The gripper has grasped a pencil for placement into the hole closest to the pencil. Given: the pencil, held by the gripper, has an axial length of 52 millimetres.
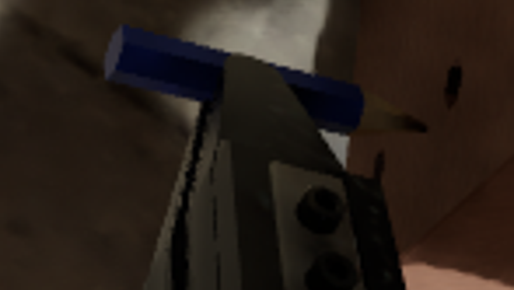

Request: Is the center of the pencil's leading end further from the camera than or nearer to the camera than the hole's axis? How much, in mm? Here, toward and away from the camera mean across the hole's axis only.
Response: Further, 2.7 mm
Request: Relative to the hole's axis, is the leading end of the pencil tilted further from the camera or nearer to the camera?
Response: Further
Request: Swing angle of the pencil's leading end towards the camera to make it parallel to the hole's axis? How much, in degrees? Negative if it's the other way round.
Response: 15
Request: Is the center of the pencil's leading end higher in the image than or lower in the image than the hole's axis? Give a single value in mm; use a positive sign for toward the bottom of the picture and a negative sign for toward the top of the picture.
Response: 7.9
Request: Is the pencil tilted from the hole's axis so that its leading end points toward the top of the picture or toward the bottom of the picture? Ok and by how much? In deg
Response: Down, 4°
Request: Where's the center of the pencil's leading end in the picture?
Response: (426, 129)
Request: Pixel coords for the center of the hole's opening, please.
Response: (453, 83)
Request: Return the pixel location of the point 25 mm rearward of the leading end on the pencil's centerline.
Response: (285, 94)
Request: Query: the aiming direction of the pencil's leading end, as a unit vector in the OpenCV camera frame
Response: [0.85, 0.28, 0.43]
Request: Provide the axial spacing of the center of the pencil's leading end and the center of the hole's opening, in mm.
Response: 2.4 mm
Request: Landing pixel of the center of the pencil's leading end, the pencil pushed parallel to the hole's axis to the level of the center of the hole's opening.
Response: (440, 131)
